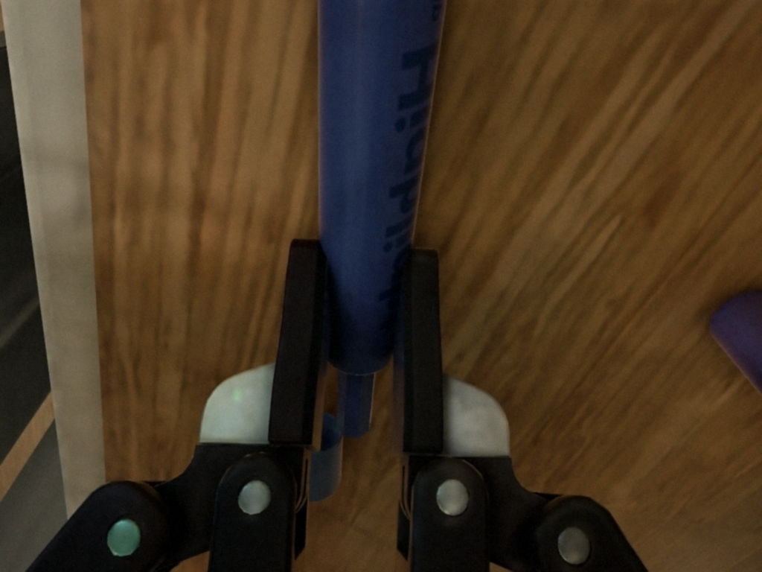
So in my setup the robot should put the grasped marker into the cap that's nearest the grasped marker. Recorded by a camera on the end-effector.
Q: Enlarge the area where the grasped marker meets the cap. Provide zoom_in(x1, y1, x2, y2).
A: zoom_in(210, 282, 500, 572)
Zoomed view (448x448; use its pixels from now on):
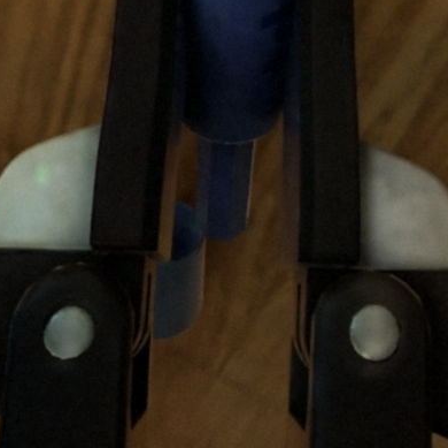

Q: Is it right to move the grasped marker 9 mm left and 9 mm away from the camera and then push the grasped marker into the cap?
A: No. Tilt the grasped marker's back end 4.5° right, pivoting on its leading end. Then make that move, and slide it straight in.

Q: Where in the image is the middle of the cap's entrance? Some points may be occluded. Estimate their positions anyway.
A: (166, 230)

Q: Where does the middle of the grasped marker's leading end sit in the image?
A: (222, 218)

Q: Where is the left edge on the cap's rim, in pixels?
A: (131, 225)

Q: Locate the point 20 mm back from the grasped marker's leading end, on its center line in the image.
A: (227, 134)

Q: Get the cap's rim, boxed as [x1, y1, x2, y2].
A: [131, 201, 201, 261]

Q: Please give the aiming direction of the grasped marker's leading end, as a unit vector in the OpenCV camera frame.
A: [-0.08, 0.80, 0.60]

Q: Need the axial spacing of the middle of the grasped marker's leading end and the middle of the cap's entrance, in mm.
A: 17

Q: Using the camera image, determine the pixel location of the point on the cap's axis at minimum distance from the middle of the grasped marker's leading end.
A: (174, 169)

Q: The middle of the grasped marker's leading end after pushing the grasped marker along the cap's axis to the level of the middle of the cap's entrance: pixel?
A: (210, 278)

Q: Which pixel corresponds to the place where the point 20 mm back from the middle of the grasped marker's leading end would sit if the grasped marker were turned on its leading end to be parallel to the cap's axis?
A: (237, 135)

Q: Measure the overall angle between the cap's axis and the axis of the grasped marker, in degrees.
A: 4.5
